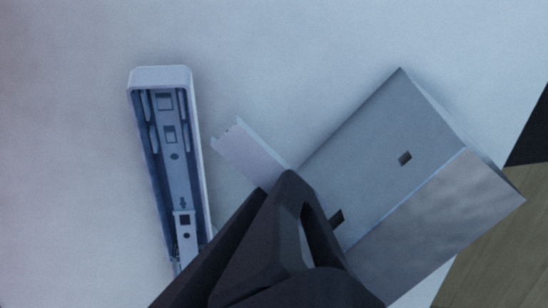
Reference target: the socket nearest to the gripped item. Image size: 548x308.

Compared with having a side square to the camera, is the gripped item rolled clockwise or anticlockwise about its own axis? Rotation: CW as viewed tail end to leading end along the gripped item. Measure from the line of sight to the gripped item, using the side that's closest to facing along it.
Clockwise
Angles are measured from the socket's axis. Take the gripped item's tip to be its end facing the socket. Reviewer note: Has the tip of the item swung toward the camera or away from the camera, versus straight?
The tip has swung 2.5° away from the camera.
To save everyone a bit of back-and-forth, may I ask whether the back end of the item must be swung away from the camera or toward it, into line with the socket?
Away
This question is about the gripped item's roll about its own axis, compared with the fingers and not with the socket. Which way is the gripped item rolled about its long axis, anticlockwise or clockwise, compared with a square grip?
Anticlockwise
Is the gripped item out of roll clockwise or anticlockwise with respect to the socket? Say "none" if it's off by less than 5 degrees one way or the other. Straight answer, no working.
none
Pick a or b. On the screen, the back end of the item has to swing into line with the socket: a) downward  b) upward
a
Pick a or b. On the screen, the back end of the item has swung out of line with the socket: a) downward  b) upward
b
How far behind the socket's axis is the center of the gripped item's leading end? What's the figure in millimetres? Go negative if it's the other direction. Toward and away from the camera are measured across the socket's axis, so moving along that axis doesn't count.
0.1
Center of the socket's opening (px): (330,225)
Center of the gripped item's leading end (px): (313,213)
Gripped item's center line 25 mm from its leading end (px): (272,175)
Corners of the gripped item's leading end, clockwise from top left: (300,217), (324,199), (327,209), (302,227)
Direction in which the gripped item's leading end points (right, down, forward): [0.65, 0.63, 0.42]
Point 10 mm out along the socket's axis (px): (312,213)
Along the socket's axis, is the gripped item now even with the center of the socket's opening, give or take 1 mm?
No
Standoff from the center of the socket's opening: 9.6 mm
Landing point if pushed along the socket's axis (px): (330,224)
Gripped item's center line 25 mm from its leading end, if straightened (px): (265,182)
